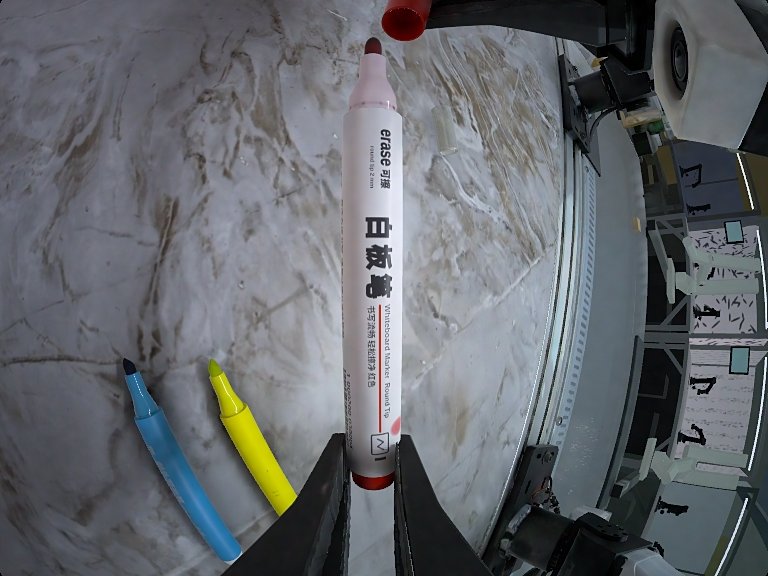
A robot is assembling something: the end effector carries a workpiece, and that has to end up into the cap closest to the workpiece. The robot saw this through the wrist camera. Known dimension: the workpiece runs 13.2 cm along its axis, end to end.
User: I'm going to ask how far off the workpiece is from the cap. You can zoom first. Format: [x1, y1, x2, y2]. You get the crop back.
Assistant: [300, 0, 480, 180]
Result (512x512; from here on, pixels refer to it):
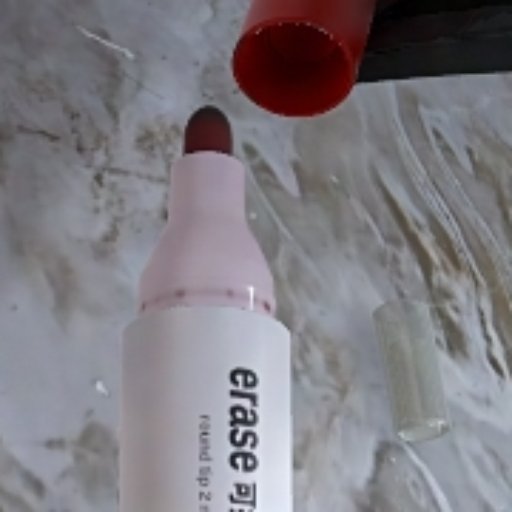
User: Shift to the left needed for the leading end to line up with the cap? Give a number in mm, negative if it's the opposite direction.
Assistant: -7.4
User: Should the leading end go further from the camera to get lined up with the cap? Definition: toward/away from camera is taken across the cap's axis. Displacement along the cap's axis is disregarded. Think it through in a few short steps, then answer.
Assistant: Leading end at (208,107), cap at (293,69)
Gap along the axis ≈ 26.2 mm
Pushed straight in, it lands at (249,10)
Its miss has a component of 43.7 px nearer to the camera
Scale that way ≈ 6.67 px/mm
Offset = 43.7 / 6.67 = 6.6 mm
Answer: Yes
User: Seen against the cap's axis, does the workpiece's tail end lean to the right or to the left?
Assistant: Right
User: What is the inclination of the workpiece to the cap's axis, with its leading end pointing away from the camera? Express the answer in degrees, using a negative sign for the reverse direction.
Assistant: -22
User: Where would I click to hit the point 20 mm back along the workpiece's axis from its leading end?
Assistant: (206,274)
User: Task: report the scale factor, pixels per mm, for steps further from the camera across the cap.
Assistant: 6.5
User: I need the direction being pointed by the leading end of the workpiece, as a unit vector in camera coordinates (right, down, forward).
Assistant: [0.00, -0.99, -0.14]
